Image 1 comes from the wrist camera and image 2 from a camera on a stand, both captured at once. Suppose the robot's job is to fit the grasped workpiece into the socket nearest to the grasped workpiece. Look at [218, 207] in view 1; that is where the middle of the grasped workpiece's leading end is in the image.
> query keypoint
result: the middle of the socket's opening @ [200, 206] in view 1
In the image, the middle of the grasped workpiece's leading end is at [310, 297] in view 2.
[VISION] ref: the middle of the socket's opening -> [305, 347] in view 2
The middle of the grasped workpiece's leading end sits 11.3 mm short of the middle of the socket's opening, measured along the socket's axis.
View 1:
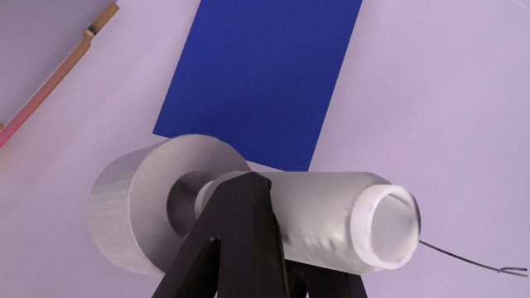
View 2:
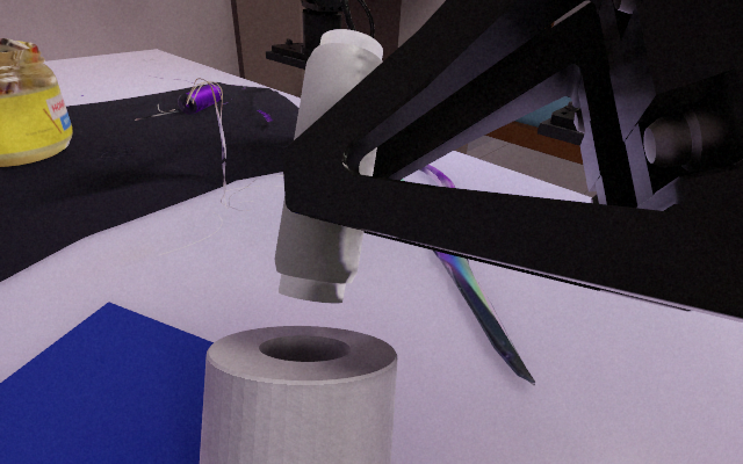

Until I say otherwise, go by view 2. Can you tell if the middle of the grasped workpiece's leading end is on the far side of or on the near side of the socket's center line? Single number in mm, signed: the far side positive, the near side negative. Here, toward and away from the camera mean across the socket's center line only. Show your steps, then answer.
View 2: leading end at [310, 297], socket at [305, 347]
View 1: leading end at [218, 207], socket at [200, 206]
Let g be the gap along the axis, d the offset away from view 2's camera, and s the offset to the right in view 2
s ≈ 0.4 mm
In view 2 it looks 10.7 mm out along the axis: 0.96 g + 0.28 d = 10.7
In view 1 it looks 4.7 mm out along the axis: 0.45 g + 0.89 d + 0.07 s = 4.7
Solving: g = 11.3 mm, d = -0.5 mm
So: -0.5
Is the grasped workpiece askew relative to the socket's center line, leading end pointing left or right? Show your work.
Leading end at [310, 297]
50 mm back along its center line: [346, 79]
If it were straight, that would be at [325, 72]
The difference has a component of 21.8 px right
At about 4.48 px/mm, that's 21.8 / 4.48 = 4.9 mm
Its back end leans asin(4.9 / 50) = 6° that way, so its leading end points left
So: Left
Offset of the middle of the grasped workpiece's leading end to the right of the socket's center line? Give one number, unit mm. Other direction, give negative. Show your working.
Leading end at [310, 297], socket at [305, 347]
Gap along the axis ≈ 11.3 mm
Pushed straight in, it lands at [307, 347]
Its miss has a component of 1.8 px right
Scale that way ≈ 4.54 px/mm
Offset = 1.8 / 4.54 = 0.4 mm
So: 0.4
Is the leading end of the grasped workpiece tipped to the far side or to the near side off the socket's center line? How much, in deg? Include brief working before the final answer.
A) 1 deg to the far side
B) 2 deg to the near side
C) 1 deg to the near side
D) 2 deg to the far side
If it were straight, the grasped workpiece would be seen about 80° from end-on
It's seen about 82° from end-on
Its back end leans 82 - 80 = 2° to the far side, so its leading end points to the near side
So: B
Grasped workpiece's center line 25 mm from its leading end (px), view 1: [277, 213]
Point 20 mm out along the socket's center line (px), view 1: [236, 203]
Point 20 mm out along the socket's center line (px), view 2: [311, 257]
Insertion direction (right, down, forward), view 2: [-0.06, 1.00, 0.00]
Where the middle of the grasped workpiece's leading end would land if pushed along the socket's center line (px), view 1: [199, 208]
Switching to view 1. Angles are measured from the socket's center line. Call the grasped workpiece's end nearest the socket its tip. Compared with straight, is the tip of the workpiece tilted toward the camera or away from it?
The tip is tilted 2° toward the camera.
